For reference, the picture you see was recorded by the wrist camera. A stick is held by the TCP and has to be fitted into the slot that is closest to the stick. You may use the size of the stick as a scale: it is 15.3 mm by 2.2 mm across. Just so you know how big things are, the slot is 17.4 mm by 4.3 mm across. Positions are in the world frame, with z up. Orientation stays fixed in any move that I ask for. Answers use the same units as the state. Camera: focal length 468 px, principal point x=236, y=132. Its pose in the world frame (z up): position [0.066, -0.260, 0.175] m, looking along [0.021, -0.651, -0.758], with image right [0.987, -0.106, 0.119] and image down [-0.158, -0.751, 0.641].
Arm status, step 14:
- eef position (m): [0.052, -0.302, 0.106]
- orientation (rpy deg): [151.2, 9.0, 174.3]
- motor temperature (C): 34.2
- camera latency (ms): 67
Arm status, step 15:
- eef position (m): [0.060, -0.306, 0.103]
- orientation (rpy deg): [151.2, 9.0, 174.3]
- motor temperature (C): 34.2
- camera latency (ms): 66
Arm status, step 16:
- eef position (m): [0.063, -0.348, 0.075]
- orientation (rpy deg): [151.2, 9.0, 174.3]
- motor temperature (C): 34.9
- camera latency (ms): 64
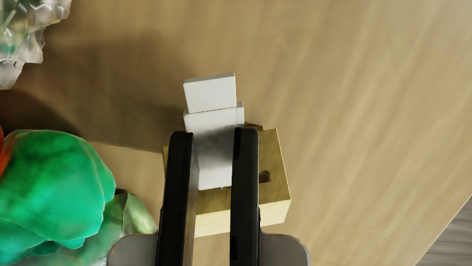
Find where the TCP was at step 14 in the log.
[0.052, -0.302, 0.106]
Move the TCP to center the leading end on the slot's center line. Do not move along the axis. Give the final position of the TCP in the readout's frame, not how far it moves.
[0.071, -0.347, 0.073]
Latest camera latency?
64 ms
